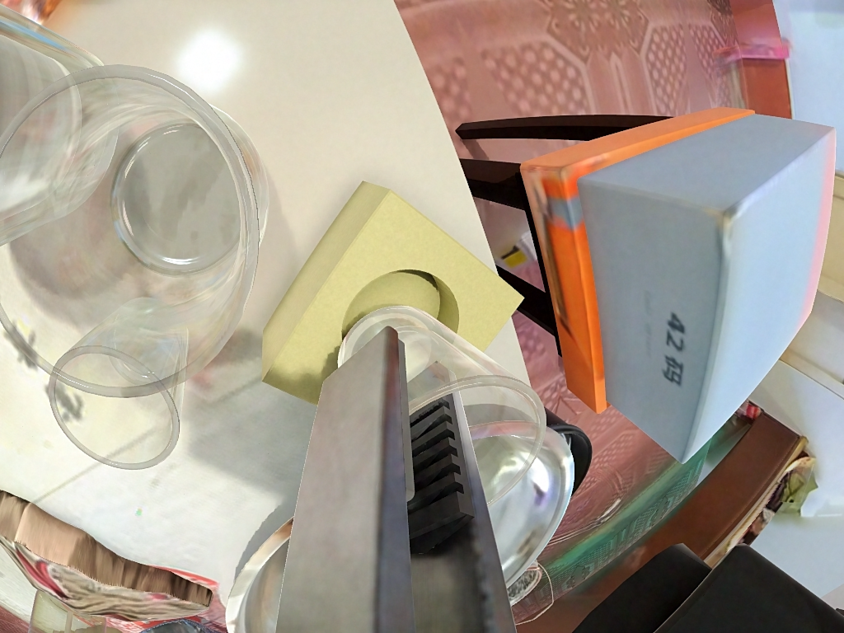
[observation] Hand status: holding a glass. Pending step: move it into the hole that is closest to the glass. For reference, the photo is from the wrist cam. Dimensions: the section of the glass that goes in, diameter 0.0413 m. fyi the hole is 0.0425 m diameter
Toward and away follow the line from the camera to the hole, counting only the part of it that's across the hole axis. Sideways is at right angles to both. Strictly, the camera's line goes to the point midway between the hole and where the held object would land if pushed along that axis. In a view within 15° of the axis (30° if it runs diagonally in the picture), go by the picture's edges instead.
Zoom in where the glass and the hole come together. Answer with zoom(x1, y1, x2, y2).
zoom(230, 210, 520, 500)
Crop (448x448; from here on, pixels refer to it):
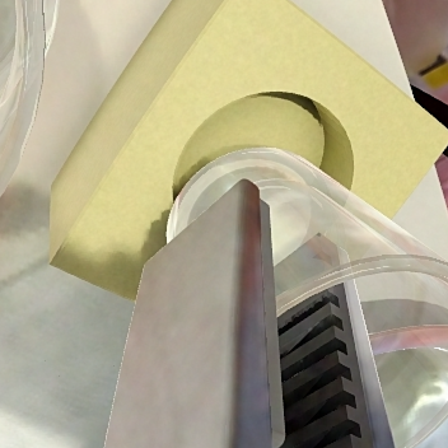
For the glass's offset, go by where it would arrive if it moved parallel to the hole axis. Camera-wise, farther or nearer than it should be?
Farther
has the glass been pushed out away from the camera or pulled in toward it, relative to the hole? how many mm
pushed out away from the camera, 4 mm
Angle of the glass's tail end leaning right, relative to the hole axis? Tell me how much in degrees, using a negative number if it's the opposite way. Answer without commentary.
0
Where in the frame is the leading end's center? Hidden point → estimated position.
(250,224)
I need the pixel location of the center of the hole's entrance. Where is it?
(267,183)
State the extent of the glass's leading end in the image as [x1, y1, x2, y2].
[165, 144, 328, 294]
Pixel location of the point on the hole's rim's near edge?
(219,108)
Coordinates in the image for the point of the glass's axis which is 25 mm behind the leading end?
(288,288)
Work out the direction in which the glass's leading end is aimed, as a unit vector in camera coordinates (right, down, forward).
[-0.35, -0.39, 0.85]
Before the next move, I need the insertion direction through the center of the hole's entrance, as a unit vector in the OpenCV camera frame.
[-0.35, -0.39, 0.85]
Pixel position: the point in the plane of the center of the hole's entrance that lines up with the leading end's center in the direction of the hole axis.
(246,217)
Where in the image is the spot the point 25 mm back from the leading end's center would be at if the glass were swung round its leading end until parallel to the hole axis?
(288,287)
